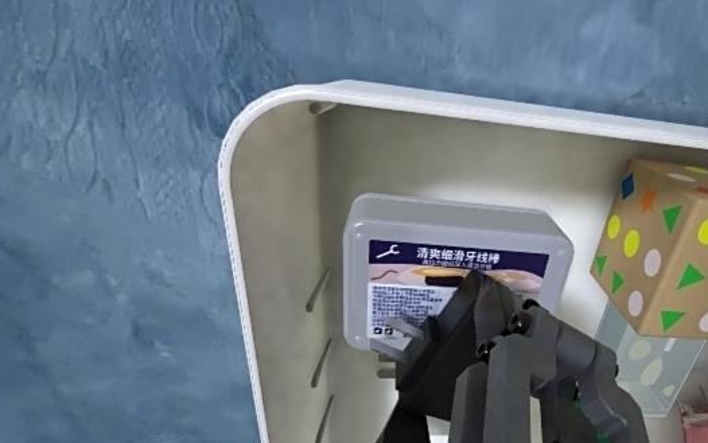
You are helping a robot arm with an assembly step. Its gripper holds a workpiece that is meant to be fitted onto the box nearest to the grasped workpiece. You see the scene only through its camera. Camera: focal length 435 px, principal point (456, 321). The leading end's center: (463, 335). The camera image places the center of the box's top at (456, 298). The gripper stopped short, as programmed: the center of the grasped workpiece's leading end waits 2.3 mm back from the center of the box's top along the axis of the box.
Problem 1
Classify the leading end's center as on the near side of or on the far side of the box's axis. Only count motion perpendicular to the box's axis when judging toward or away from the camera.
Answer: Far side
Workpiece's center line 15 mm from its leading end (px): (468, 357)
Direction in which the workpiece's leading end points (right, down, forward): [-0.12, -0.56, 0.82]
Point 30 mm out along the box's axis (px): (465, 341)
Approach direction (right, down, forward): [-0.11, -0.55, 0.83]
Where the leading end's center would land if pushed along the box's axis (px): (462, 332)
